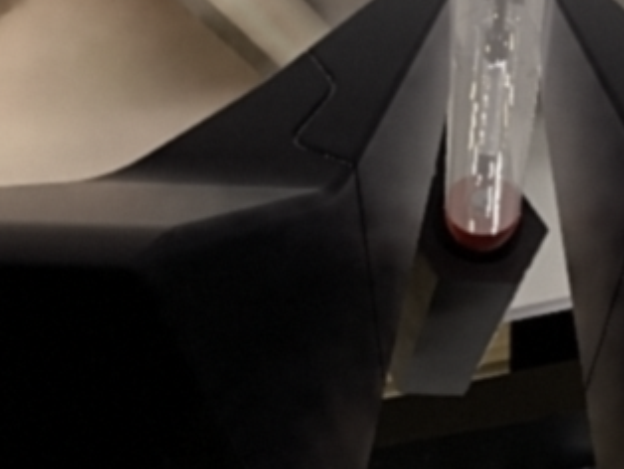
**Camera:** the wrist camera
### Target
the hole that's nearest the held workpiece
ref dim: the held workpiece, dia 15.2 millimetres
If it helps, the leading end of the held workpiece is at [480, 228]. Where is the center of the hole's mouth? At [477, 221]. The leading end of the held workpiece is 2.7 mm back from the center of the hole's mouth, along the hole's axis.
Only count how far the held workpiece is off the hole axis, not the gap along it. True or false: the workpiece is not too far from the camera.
True
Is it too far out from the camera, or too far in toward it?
Too far in toward the camera, 3.2 mm.
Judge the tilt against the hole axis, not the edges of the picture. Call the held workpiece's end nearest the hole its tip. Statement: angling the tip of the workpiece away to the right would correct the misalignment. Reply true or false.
false
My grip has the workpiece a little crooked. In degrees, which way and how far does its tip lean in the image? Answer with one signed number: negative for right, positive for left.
-10°
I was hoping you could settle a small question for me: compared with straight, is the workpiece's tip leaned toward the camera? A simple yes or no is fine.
No
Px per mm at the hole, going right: 4.6
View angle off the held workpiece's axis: 35°
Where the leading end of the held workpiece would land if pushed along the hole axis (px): [478, 235]
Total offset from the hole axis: 3.4 mm
